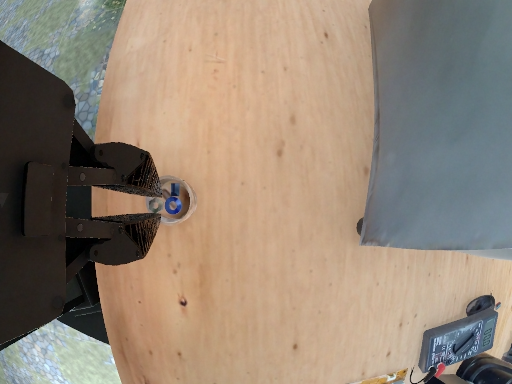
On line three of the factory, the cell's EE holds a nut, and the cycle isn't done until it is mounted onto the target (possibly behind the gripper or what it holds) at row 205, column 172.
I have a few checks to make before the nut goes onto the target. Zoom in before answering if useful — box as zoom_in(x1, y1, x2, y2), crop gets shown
zoom_in(120, 170, 220, 270)
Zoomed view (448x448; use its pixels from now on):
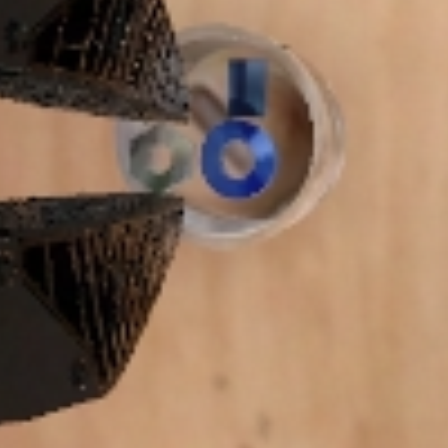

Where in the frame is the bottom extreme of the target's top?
x=235, y=199

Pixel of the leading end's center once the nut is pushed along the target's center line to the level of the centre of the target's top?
x=196, y=159

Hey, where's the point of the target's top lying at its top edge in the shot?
x=237, y=119

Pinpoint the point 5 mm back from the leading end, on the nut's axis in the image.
x=158, y=158

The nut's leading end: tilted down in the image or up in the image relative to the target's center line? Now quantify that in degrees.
Unclear from this view: probably between 9.0 degrees up and 34.0 degrees down. A closer look or another angle would help.

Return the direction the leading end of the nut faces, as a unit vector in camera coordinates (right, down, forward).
[-0.07, 0.06, 1.00]

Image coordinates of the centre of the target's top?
x=236, y=159

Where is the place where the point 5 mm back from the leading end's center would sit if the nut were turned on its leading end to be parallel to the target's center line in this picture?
x=157, y=158

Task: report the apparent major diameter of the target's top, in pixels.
79 px

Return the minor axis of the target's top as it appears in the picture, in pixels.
74 px

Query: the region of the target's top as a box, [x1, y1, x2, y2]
[199, 120, 273, 198]

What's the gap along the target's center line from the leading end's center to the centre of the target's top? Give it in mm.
Can't tell exactly from this far: roughly 5 to 29 mm. A closer look would help.

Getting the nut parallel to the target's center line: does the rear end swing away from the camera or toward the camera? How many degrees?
Hard to tell from this view: probably between 13.0 degrees toward and 32.0 degrees away. A closer look or another angle would help.

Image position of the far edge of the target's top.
x=199, y=158

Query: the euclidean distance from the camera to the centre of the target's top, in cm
22.5 cm

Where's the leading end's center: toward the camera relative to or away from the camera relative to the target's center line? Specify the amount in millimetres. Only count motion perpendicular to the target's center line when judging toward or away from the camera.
away, 8.5 mm

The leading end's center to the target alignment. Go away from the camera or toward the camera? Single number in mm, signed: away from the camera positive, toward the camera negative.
-8.5

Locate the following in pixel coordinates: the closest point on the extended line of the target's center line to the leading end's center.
x=209, y=158
